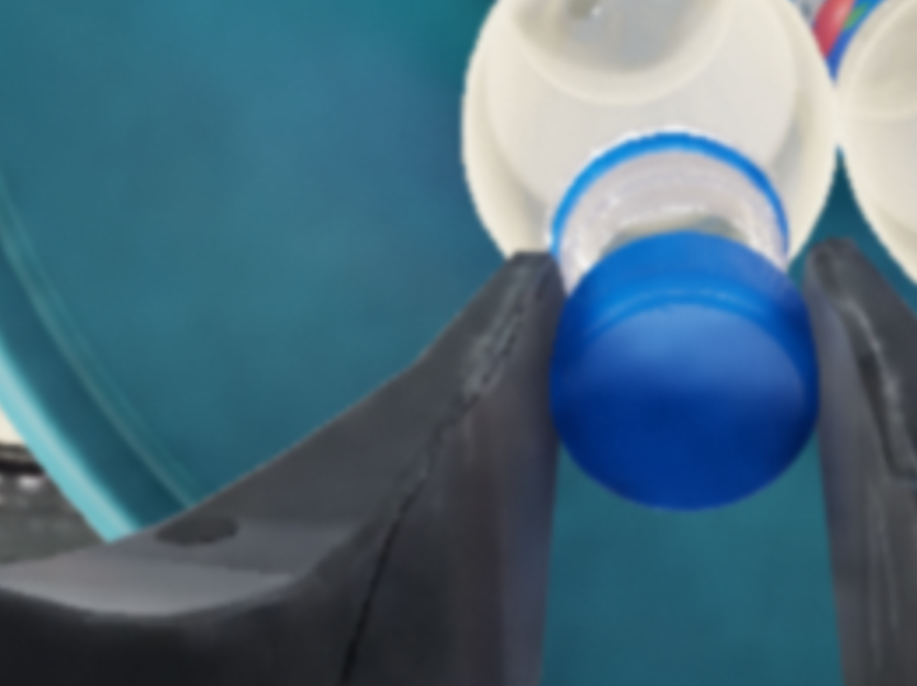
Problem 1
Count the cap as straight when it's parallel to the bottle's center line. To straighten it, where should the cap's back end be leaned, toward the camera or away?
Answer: It should be leaned away from the camera.
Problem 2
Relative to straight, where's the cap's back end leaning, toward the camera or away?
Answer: It's leaning toward the camera.
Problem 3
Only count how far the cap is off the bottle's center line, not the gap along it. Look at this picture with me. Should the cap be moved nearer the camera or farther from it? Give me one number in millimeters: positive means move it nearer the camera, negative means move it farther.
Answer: +5 mm
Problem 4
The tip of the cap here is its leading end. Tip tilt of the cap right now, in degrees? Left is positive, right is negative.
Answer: -5°
